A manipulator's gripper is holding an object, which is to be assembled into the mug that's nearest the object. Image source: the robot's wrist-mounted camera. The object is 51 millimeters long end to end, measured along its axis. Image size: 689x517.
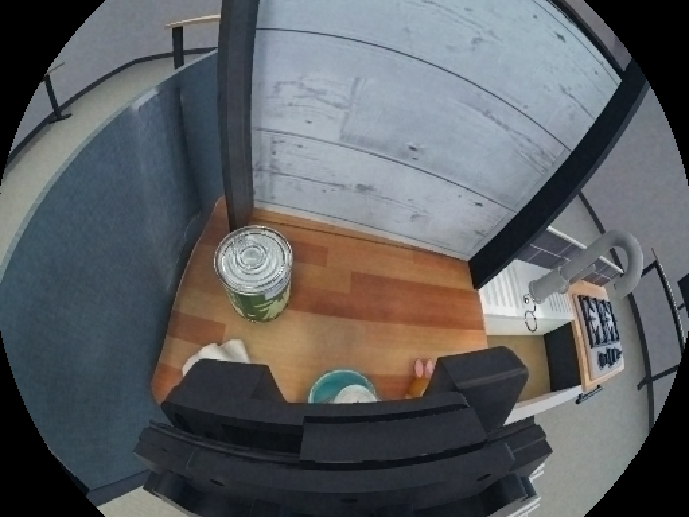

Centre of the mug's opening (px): (344, 403)
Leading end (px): (354, 401)
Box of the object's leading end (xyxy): [336, 384, 373, 418]
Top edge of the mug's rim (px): (344, 371)
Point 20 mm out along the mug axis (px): (350, 403)
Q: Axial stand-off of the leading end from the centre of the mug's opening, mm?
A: Hard to tell when looking along the axis: probably 0 to 13 mm. A side view would settle it.
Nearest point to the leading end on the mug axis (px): (345, 403)
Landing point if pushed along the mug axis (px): (353, 401)
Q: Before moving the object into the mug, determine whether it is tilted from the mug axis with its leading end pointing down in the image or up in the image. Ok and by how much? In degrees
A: Hard to tell from this view: somewhere between 25° up and 15° down. I'd look again from closer, or from another side.
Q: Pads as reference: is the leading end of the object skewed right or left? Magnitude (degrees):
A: Hard to tell from this view: probably between 30° left and 30° right. A closer look or another angle would help.
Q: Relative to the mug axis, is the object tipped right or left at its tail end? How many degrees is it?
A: Hard to tell from this view: probably between 42° left and 3° left. I'd look again from closer, or from another side.
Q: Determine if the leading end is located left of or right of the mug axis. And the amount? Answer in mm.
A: Right, 7.7 mm
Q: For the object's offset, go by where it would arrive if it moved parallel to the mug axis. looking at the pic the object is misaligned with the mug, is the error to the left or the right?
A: to the right
